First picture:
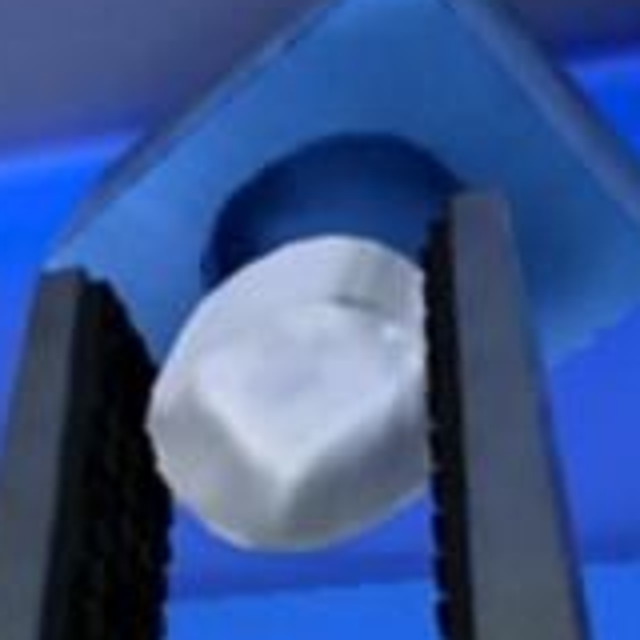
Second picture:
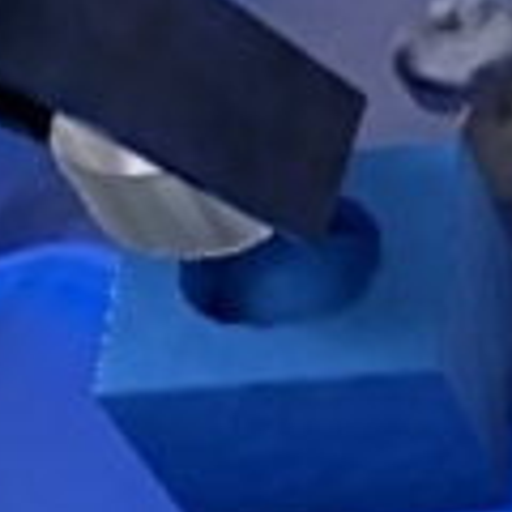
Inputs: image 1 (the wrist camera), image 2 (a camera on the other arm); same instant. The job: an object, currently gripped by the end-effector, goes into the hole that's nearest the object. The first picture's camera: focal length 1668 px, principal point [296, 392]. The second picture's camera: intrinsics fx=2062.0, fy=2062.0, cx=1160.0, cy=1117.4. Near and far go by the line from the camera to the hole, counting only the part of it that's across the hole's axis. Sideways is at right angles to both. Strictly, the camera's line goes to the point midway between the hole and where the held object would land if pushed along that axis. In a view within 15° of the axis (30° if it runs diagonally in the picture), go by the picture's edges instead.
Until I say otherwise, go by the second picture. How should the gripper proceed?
Move the object 4.6 mm right. Then guide it straight in.
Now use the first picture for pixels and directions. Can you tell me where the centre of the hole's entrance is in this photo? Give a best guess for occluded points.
[342, 264]
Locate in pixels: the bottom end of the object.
[318, 362]
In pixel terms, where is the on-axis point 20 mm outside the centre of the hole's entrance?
[322, 342]
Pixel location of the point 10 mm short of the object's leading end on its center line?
[305, 407]
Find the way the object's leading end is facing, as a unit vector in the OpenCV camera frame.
[0.13, -0.43, 0.89]
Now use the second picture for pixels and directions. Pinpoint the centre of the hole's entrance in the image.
[280, 257]
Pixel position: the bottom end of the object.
[205, 195]
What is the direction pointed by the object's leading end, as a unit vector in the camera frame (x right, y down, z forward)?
[0.07, 0.38, 0.92]
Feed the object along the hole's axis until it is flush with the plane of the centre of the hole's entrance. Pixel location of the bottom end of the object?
[253, 274]
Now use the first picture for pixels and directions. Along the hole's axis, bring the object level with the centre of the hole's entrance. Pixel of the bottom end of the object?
[333, 304]
